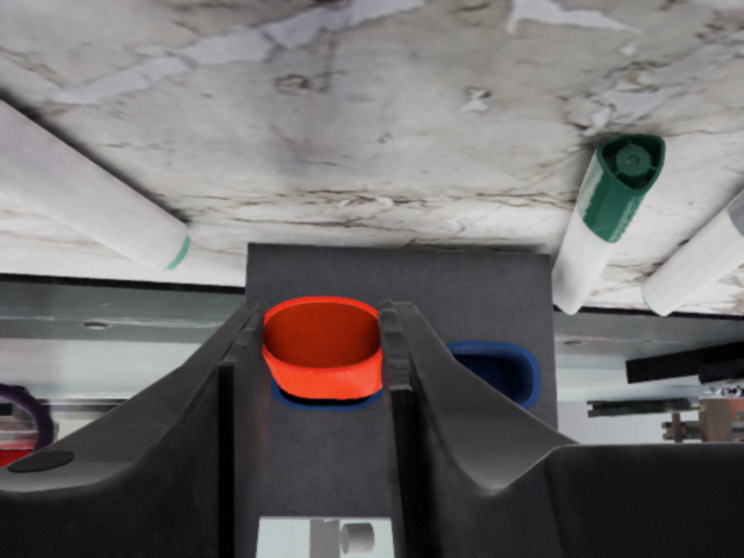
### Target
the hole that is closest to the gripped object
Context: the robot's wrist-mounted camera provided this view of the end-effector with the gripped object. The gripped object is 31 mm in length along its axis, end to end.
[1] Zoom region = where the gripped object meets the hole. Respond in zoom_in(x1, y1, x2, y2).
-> zoom_in(240, 270, 430, 460)
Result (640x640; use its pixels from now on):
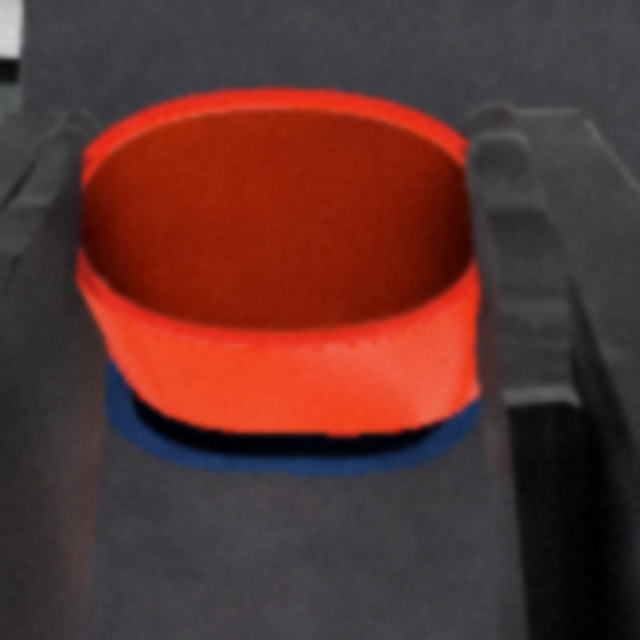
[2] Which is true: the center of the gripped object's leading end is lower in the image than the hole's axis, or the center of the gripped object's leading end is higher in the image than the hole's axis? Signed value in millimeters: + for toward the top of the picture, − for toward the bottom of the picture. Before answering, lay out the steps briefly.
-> Leading end at [308, 314], hole at [293, 348]
Gap along the axis ≈ 24.6 mm
Pushed straight in, it lands at [300, 349]
Its miss has a component of 1.5 px toward the bottom of the picture
Scale that way ≈ 12.64 px/mm
Offset = 1.5 / 12.64 = 0.1 mm
Answer: -0.1
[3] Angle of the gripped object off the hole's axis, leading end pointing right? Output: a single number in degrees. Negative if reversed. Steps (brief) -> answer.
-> Leading end at [308, 314]
30 mm back along its center line: [280, 218]
If it were straight, that would be at [323, 254]
The difference has a component of 43.7 px left
At about 17.42 px/mm, that's 43.7 / 17.42 = 2.5 mm
Its back end leans asin(2.5 / 30) = 5° that way, so its leading end points right
Answer: 5
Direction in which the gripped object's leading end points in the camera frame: [0.00, 0.30, 0.96]
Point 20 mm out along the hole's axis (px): [300, 319]
